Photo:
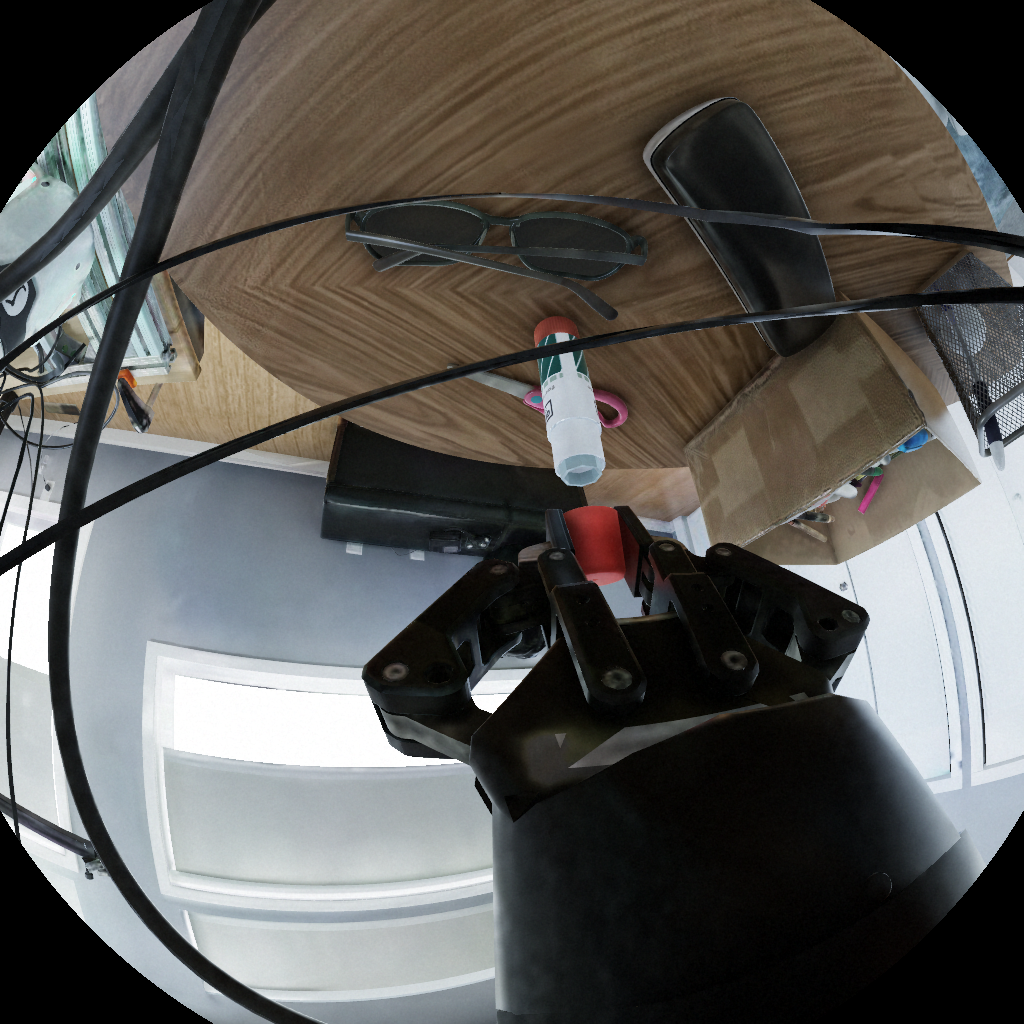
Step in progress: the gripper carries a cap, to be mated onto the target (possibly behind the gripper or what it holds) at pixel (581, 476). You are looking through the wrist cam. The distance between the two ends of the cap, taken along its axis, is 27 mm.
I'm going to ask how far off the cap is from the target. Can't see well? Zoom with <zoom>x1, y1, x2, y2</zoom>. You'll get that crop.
<zoom>490, 400, 690, 600</zoom>
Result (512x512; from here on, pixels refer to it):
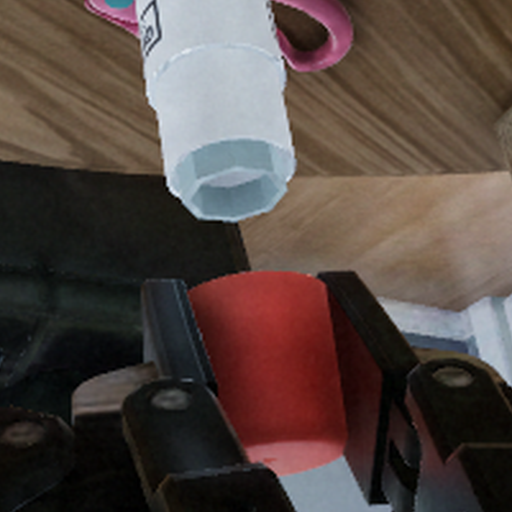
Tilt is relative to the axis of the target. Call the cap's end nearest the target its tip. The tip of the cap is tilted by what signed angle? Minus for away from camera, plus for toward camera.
+2°
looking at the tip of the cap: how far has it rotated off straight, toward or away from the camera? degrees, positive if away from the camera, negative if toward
-2°
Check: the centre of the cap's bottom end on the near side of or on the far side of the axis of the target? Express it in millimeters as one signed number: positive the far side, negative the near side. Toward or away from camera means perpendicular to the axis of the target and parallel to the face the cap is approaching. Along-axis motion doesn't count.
-3.9
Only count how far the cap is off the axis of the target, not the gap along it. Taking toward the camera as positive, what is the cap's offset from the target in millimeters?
3.9 mm
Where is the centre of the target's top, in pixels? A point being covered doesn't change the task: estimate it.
(234, 195)
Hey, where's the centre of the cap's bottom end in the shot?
(249, 304)
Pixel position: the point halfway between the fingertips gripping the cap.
(247, 331)
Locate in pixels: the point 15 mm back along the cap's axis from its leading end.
(261, 391)
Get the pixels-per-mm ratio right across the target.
5.6
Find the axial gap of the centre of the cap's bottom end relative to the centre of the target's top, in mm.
22.9 mm
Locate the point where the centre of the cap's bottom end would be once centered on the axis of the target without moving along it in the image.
(252, 313)
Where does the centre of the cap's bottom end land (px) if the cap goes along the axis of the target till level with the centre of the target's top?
(231, 184)
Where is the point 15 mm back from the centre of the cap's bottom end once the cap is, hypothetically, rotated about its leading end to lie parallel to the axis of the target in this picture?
(261, 390)
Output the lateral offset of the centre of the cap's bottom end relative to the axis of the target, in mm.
3.9 mm
